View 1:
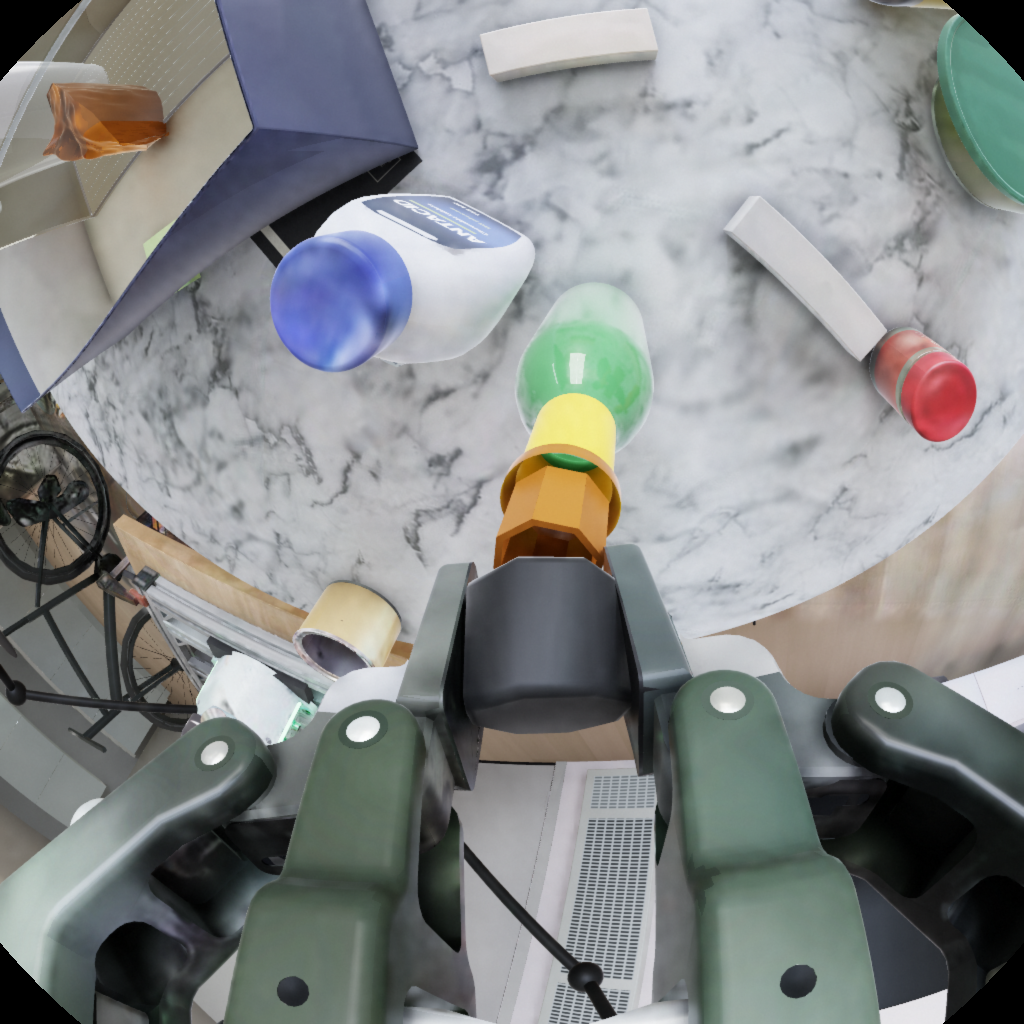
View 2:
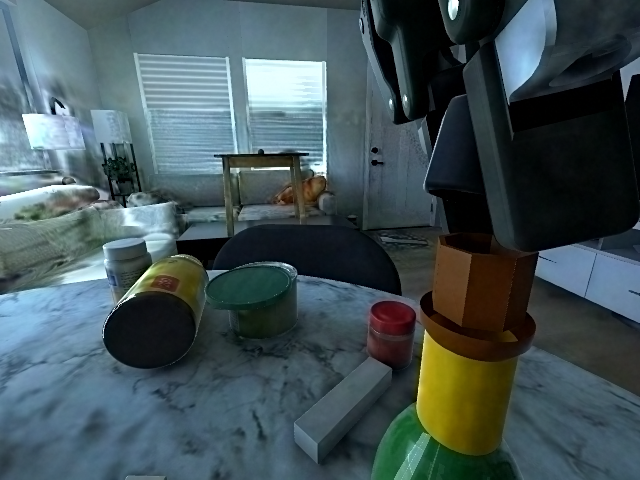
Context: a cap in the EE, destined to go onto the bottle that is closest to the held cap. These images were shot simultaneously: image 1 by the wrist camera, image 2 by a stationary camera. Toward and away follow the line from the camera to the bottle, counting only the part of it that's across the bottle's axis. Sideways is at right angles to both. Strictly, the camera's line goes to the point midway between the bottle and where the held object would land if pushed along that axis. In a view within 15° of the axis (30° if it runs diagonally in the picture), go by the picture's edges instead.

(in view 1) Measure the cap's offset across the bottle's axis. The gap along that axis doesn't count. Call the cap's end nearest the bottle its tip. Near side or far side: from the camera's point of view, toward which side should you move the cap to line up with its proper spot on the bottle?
Far side
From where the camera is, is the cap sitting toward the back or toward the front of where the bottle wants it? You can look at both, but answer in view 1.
front
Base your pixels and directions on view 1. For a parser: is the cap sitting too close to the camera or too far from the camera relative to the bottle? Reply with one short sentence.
It is too close to the camera.
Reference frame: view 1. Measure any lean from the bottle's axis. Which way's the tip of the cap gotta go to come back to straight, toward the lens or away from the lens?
Away
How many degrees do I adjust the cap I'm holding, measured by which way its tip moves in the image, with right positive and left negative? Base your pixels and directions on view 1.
14°
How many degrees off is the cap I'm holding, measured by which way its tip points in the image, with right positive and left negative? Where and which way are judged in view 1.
-14°
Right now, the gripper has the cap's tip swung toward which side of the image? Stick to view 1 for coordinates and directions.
Left
